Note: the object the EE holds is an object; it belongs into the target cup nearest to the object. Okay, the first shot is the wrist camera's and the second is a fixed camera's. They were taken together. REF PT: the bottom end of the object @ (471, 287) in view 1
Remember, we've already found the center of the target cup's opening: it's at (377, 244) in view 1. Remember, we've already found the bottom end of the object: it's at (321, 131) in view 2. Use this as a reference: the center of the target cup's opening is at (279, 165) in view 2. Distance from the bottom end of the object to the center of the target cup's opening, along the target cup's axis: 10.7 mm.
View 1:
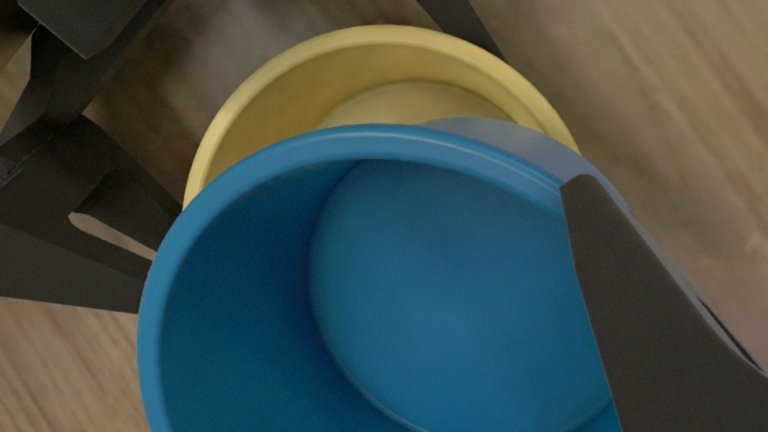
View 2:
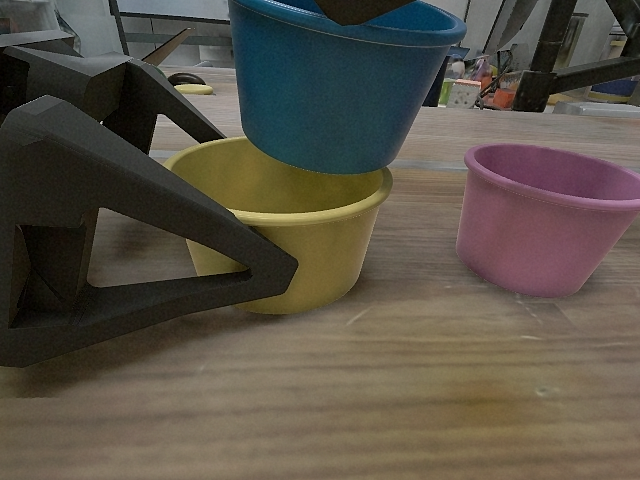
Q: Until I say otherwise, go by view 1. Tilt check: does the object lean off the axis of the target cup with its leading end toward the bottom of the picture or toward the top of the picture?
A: up

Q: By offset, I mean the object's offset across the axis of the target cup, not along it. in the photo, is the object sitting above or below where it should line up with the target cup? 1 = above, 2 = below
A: 2

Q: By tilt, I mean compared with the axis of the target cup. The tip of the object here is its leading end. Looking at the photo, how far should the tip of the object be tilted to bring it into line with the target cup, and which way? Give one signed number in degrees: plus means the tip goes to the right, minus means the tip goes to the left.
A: -6°

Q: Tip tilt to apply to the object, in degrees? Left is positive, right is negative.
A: +6°

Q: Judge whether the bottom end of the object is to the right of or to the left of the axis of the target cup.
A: right
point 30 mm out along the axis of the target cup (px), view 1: (337, 270)
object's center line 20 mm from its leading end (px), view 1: (445, 333)
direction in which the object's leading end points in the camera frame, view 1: [0.32, -0.30, 0.90]
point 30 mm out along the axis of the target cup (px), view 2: (279, 85)
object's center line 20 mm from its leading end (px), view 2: (330, 83)
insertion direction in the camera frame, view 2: [-0.06, 0.85, 0.52]
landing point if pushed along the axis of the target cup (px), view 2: (320, 156)
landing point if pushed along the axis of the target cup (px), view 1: (476, 276)

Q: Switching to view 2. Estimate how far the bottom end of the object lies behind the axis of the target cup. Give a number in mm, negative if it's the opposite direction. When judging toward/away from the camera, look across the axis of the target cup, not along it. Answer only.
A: 14.0

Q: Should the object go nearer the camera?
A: Yes
